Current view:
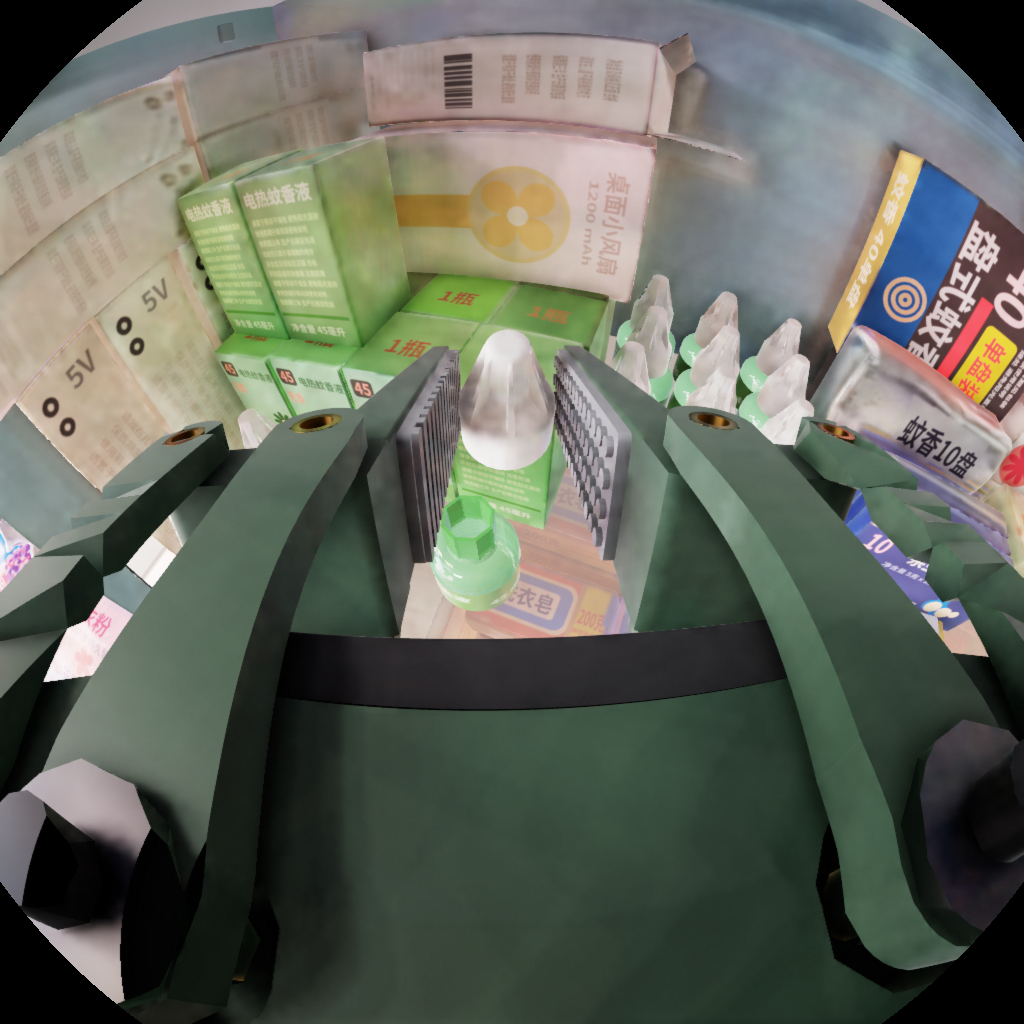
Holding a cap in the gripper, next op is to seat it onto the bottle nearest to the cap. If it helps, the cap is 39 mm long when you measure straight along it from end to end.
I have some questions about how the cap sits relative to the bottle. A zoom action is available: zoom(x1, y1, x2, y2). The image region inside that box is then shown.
zoom(330, 230, 670, 570)
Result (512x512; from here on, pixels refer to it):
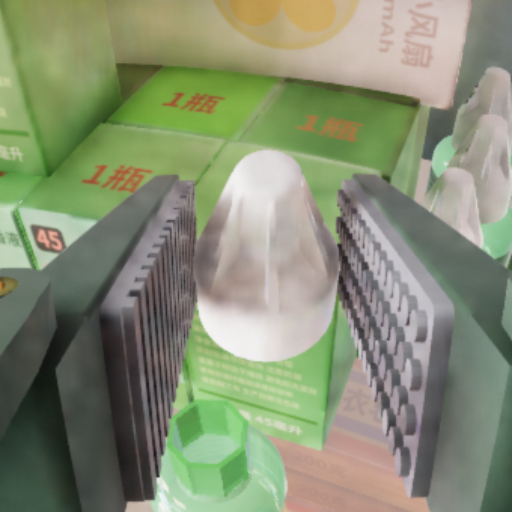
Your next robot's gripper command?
Tilt the cap's upper end 12.9° further from the camera, pivoting on its leading end. Shift the cap 16.0 mm to the left and 1.6 mm nearer to the camera. Then slide it straight on.
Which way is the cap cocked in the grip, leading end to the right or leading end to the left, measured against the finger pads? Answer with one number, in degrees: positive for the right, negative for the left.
0.0
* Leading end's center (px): [265, 300]
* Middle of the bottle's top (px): [207, 432]
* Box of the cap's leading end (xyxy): [198, 244, 333, 362]
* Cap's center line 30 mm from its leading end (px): [267, 208]
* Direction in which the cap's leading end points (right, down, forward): [-0.02, 0.32, 0.95]
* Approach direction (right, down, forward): [0.01, 0.52, 0.85]
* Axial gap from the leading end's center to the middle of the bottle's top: 45.2 mm
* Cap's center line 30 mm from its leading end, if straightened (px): [262, 179]
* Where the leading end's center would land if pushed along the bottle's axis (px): [269, 420]
